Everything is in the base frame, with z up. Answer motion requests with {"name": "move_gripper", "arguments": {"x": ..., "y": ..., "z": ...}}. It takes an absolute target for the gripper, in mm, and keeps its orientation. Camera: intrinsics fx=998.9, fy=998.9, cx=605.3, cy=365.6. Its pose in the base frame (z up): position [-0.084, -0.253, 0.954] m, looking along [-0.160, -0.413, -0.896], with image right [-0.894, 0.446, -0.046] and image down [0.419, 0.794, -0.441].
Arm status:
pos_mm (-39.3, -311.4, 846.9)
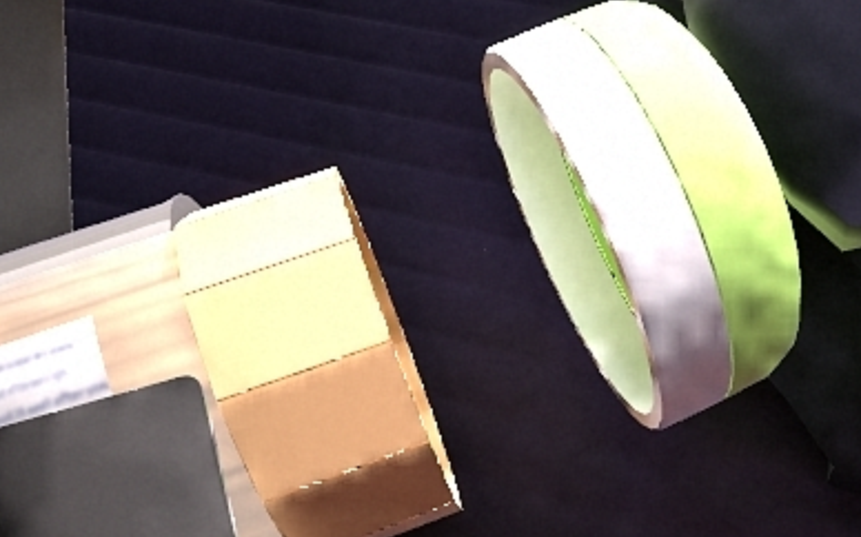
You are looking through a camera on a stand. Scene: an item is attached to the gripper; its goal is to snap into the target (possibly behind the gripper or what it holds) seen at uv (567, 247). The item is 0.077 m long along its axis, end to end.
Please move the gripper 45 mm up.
{"name": "move_gripper", "arguments": {"x": -39.3, "y": -311.4, "z": 891.9}}
